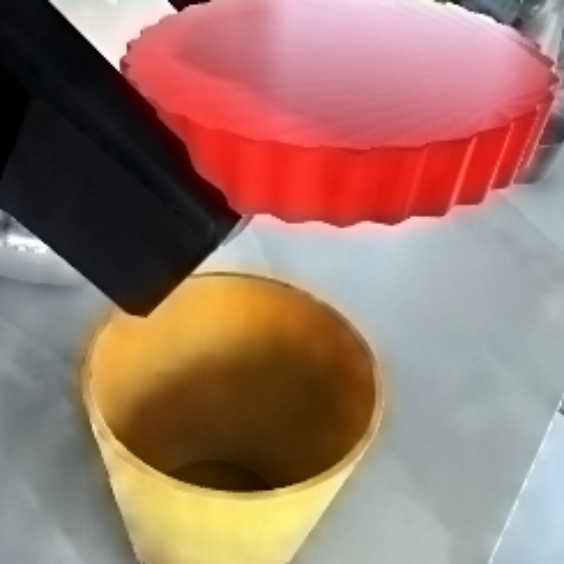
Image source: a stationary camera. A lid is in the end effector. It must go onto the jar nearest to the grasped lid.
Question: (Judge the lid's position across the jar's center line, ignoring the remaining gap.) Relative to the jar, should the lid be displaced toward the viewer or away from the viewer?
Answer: Toward the viewer
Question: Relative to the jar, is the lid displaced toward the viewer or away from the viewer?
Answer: Away from the viewer
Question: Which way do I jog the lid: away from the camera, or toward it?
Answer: toward
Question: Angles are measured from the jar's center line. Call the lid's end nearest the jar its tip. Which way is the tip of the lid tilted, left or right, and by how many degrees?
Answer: Right, 5 degrees
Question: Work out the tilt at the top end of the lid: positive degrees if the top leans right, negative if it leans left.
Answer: -5°
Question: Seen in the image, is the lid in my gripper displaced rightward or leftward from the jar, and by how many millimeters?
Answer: Rightward, 6.3 mm
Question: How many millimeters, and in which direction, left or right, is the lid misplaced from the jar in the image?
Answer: 6.3 mm, right
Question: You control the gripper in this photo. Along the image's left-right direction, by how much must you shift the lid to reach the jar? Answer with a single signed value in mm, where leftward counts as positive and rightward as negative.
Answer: +6.3 mm
